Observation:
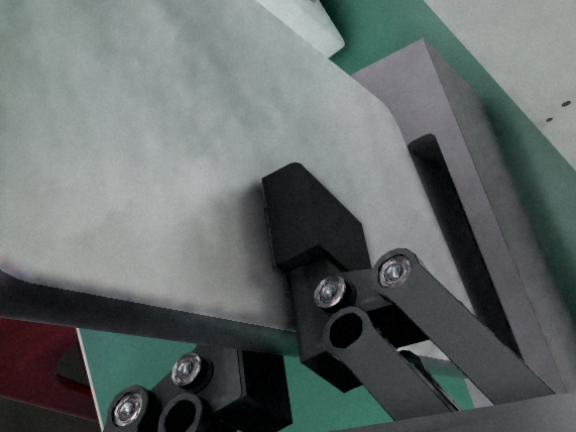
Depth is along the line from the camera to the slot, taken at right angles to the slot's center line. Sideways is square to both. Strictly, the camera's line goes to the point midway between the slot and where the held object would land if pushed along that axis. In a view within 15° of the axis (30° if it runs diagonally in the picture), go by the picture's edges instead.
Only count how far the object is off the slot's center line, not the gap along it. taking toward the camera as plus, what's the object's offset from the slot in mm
-3 mm
